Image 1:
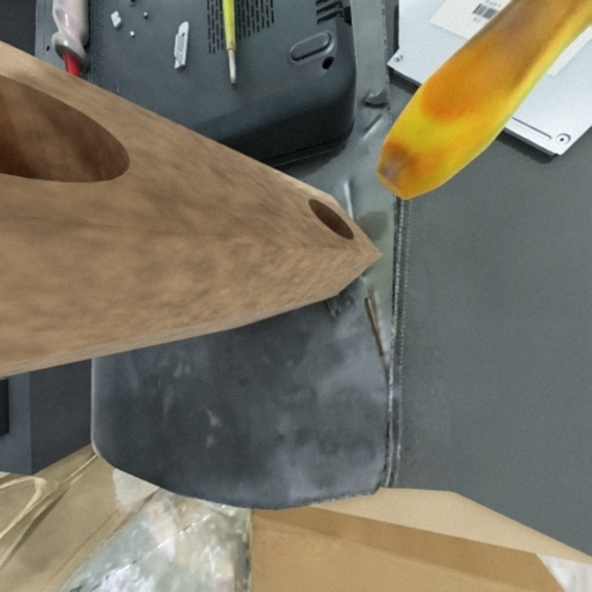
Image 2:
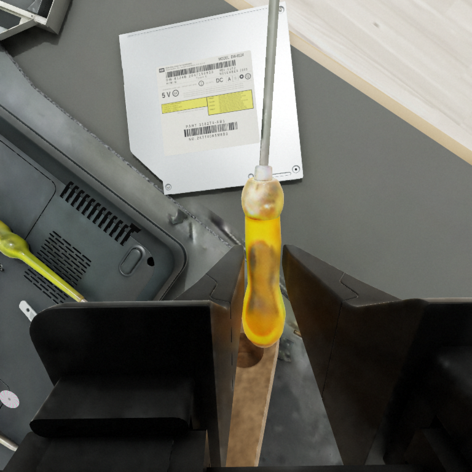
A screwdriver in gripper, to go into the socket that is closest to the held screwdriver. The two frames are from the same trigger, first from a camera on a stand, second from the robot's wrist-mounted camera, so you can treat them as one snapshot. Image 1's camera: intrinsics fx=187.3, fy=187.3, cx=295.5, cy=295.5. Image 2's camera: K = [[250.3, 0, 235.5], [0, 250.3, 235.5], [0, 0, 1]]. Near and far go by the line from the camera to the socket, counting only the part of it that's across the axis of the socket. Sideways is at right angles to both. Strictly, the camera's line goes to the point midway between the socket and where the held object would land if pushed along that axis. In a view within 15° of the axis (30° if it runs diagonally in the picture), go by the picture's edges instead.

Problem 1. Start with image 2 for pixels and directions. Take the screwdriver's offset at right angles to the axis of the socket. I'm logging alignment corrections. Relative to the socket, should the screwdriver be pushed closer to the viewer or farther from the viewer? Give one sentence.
It should be pushed farther from the viewer.

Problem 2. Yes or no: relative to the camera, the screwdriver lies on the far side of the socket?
No

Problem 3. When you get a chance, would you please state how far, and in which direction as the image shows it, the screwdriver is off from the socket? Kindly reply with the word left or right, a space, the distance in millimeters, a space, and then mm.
right 10 mm

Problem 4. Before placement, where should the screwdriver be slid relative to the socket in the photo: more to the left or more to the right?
It should be slid more to the left.

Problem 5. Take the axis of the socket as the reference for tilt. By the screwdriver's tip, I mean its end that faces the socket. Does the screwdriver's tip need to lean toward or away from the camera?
It needs to lean away from the camera.

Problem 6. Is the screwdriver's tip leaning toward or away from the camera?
It's leaning toward the camera.

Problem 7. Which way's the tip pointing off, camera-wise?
Toward the camera.
